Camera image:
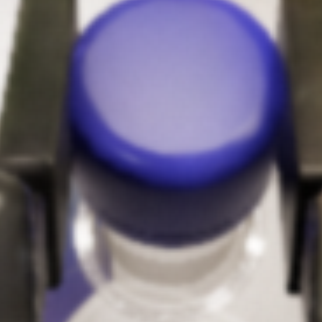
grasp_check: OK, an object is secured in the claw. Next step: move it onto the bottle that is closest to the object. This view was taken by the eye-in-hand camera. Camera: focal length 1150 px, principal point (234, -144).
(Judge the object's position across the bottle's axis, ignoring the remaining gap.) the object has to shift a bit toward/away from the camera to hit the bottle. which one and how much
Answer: toward, 3.0 mm
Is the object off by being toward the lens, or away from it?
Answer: Away from the lens, 3.0 mm.
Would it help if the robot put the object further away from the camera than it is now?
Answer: No
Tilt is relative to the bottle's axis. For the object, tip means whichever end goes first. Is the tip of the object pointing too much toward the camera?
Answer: Yes
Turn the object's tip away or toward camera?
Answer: away
